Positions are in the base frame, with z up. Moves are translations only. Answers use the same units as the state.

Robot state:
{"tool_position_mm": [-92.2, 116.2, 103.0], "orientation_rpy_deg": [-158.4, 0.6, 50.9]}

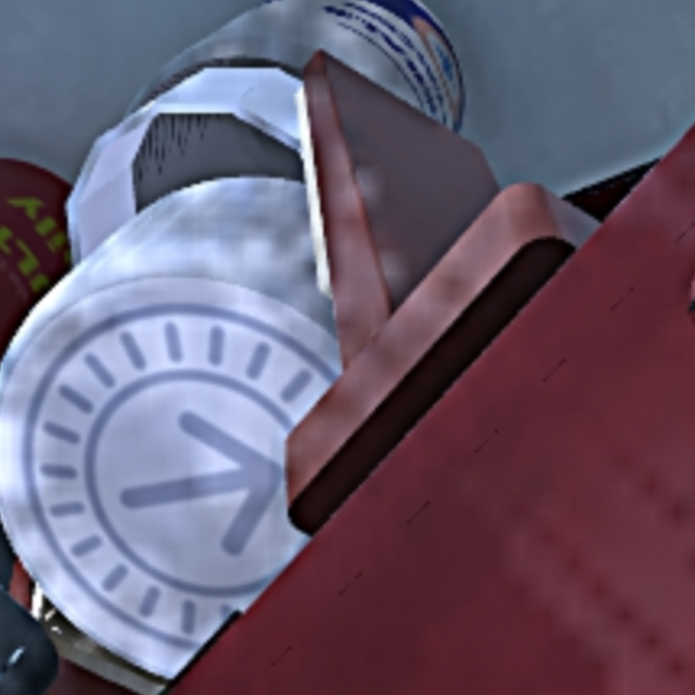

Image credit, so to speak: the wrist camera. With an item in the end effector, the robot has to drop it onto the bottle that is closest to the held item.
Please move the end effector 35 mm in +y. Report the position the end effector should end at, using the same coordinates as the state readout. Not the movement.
[-92.2, 151.2, 103.0]
